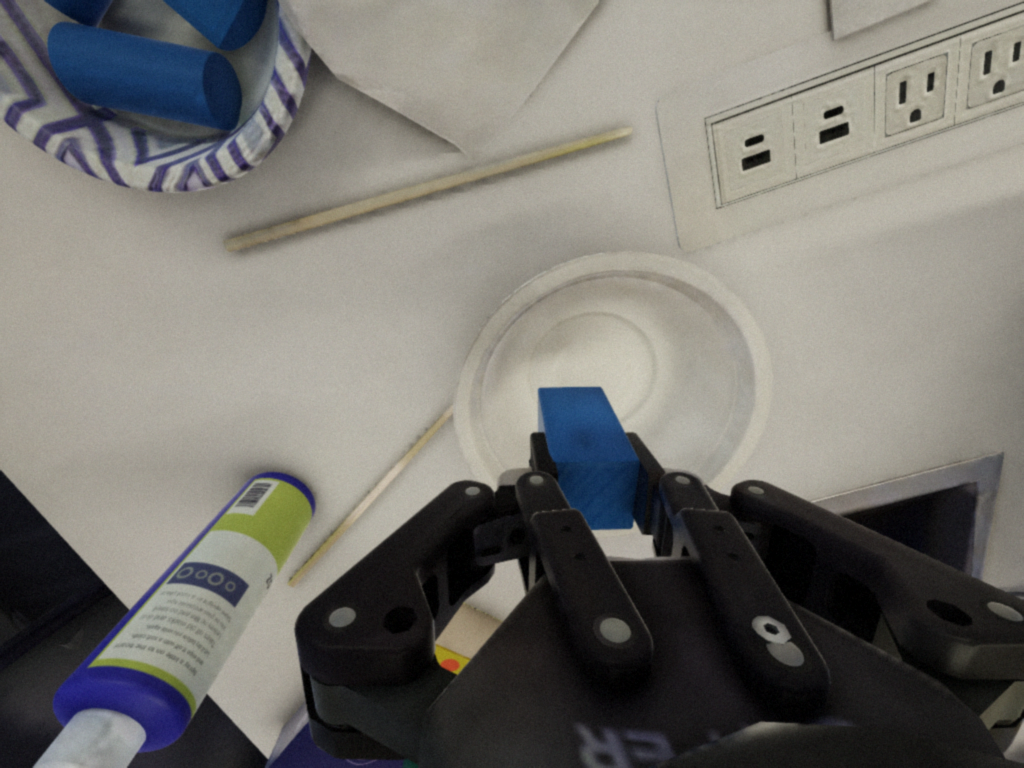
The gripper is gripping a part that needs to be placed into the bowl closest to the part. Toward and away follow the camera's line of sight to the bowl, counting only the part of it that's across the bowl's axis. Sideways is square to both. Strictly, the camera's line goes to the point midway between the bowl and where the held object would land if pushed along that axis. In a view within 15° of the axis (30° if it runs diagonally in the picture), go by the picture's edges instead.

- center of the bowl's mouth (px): (612, 414)
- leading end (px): (568, 414)
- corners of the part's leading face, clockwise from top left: (537, 387), (602, 385), (598, 441), (537, 442)
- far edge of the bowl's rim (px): (650, 517)
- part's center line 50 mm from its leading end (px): (588, 478)
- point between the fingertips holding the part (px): (581, 452)
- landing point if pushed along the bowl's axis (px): (566, 408)
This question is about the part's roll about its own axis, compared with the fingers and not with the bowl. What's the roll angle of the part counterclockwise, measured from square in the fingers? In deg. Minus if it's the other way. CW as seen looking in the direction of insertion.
0.8
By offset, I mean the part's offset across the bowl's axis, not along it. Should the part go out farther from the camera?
Yes
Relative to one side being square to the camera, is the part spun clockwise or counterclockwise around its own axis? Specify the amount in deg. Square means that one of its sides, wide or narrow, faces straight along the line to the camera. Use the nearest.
clockwise, 17.2°
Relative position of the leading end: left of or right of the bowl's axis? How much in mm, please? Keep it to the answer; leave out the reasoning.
left, 19.2 mm
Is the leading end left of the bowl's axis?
yes
